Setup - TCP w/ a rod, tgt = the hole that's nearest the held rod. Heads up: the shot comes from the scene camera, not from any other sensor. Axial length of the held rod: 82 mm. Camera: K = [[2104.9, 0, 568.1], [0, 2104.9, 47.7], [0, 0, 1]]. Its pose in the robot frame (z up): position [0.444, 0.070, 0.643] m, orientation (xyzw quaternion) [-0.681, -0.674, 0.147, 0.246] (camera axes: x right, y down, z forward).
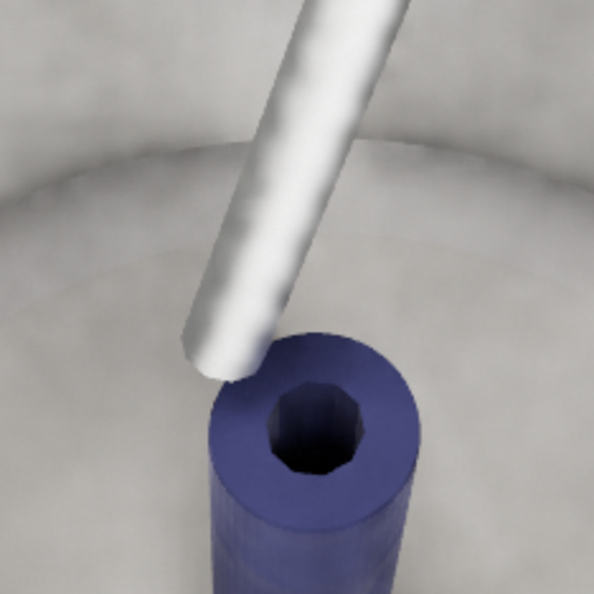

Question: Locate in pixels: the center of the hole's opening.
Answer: (315, 428)
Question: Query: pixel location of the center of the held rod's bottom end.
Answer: (223, 346)
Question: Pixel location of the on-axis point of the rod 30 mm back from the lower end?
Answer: (350, 19)
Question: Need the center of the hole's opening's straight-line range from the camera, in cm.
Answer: 14.4 cm
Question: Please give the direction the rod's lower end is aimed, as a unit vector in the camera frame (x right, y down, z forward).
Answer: [-0.34, 0.71, 0.61]
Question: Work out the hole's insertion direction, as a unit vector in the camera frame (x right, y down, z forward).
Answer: [-0.13, 0.53, 0.84]
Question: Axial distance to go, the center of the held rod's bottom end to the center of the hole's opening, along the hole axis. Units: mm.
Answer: 3.0 mm
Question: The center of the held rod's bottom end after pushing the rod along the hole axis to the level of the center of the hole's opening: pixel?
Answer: (223, 364)
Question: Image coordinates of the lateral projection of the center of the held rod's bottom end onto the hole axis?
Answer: (317, 410)
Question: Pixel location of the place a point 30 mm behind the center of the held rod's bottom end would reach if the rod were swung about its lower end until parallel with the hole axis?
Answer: (220, 117)
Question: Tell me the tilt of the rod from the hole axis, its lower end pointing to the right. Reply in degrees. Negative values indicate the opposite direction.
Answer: -14
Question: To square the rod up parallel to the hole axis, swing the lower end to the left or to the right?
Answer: Right
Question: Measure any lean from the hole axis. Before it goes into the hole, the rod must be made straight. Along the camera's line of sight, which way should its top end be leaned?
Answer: Toward the camera
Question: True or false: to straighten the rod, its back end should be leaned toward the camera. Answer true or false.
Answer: true
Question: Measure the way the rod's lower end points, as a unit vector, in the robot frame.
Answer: [0.26, -0.24, -0.94]
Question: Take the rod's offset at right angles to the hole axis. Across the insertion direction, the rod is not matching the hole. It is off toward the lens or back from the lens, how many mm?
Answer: Back from the lens, 4.5 mm.
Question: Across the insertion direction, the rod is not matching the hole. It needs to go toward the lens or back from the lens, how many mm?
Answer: Toward the lens, 4.5 mm.
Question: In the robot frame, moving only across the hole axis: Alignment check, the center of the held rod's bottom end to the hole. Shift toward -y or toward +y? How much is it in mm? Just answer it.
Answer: +y, 6.2 mm
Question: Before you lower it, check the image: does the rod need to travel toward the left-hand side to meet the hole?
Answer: No
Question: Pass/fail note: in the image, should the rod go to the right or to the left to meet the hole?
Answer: To the right
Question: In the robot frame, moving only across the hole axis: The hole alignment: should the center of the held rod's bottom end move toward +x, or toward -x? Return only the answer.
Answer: +x
